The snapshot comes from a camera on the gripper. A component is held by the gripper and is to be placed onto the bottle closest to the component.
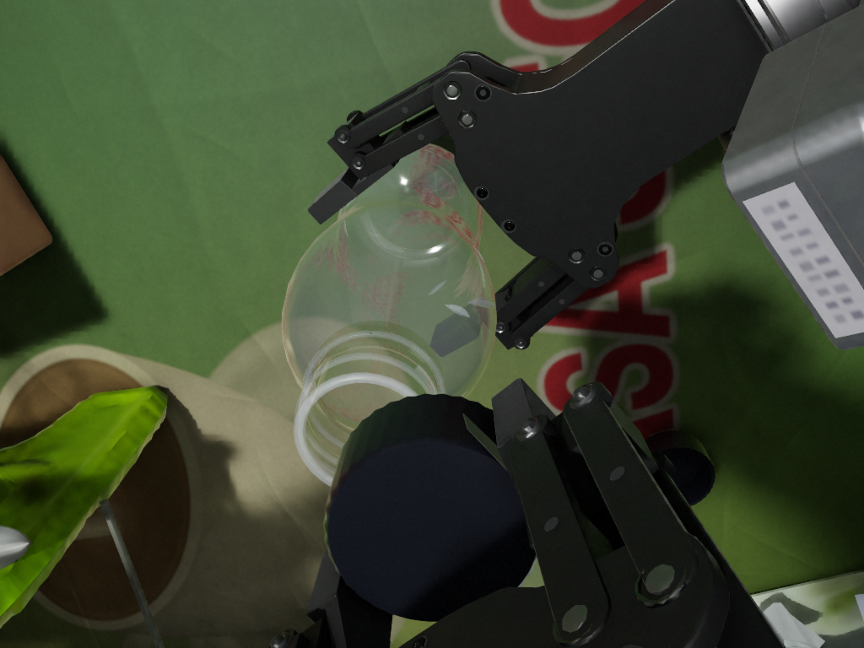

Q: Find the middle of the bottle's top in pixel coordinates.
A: [364, 439]
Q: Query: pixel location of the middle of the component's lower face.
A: [434, 483]
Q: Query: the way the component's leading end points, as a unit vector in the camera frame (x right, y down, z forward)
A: [0.02, -0.34, 0.94]
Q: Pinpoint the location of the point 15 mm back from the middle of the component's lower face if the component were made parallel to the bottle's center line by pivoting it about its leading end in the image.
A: [431, 532]
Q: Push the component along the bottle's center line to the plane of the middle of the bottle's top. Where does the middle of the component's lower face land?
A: [438, 425]
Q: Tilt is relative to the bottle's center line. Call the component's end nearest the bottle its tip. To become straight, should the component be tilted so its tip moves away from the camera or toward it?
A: It should be tilted so its tip moves toward the camera.
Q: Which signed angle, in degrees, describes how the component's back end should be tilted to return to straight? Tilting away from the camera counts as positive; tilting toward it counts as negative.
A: +4.6°
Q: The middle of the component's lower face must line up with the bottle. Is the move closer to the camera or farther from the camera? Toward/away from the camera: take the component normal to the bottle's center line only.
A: Farther
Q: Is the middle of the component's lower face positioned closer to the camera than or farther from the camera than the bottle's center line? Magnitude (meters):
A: Closer, 0.0066 m
